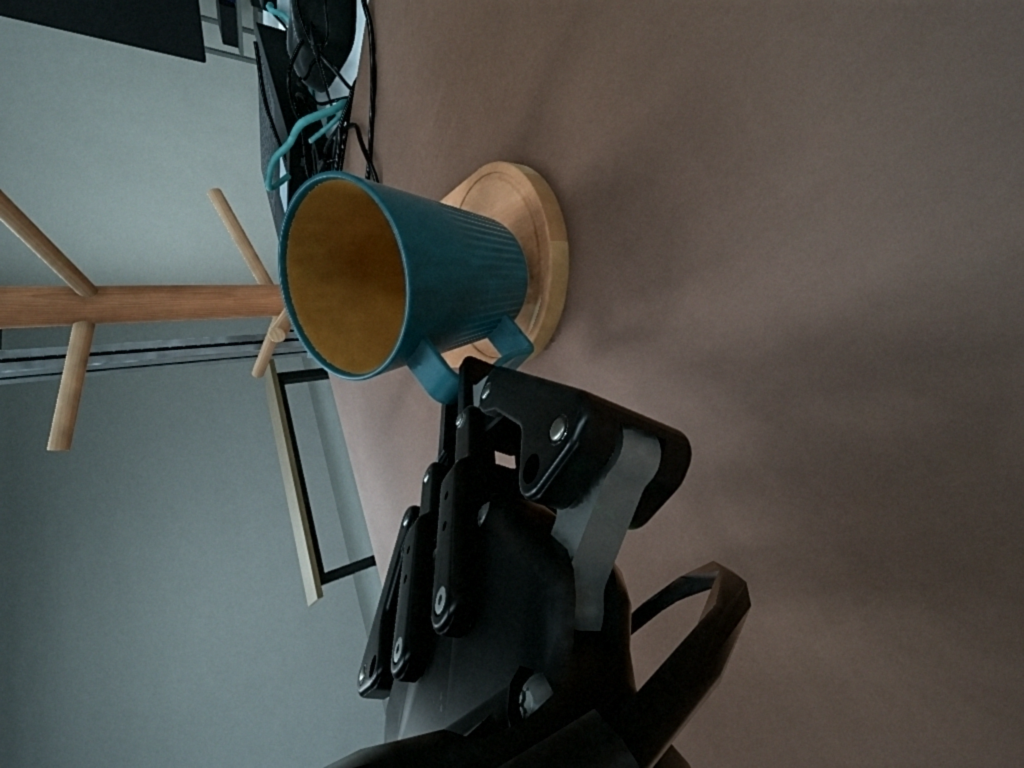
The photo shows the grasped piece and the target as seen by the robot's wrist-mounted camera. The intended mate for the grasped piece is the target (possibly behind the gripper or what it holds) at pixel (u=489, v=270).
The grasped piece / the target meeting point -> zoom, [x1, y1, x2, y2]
[90, 0, 690, 600]
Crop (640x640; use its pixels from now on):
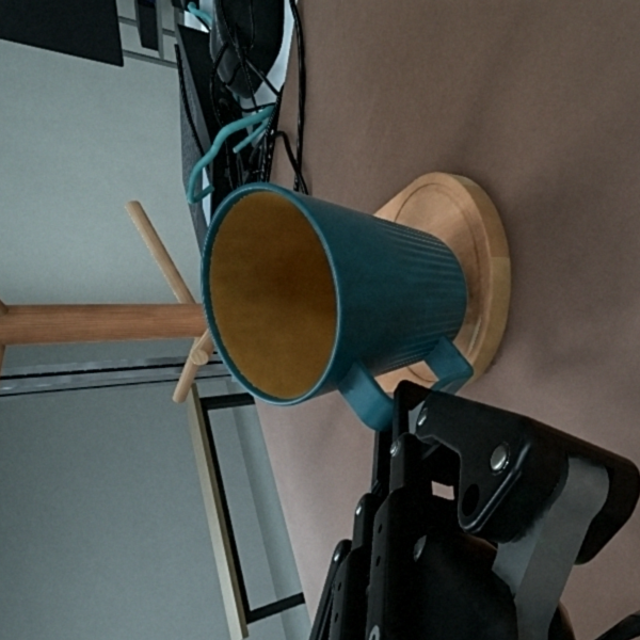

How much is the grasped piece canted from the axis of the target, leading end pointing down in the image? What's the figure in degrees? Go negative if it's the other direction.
0

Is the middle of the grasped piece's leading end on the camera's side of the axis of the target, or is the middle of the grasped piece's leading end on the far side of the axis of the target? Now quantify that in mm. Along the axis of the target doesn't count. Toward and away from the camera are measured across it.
30.6 mm to the camera's side

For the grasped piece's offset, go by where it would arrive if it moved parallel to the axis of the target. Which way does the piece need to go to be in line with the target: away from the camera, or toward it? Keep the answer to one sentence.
It needs to go away from the camera.

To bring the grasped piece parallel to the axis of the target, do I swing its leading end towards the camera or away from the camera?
Towards

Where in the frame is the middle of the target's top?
(426,288)

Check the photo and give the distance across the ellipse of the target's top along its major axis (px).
199

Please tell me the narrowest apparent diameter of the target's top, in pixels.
102

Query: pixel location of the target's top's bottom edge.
(427,381)

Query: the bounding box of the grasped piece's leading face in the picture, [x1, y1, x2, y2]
[368, 232, 468, 359]

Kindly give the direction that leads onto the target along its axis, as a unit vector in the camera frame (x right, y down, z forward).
[0.82, -0.14, 0.55]

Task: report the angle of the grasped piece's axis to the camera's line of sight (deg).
36

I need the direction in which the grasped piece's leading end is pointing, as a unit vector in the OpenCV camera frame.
[0.52, -0.22, 0.82]

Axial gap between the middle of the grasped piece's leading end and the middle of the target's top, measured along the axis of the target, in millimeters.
26.0 mm

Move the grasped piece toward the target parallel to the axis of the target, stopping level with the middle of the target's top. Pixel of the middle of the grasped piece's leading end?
(453,297)
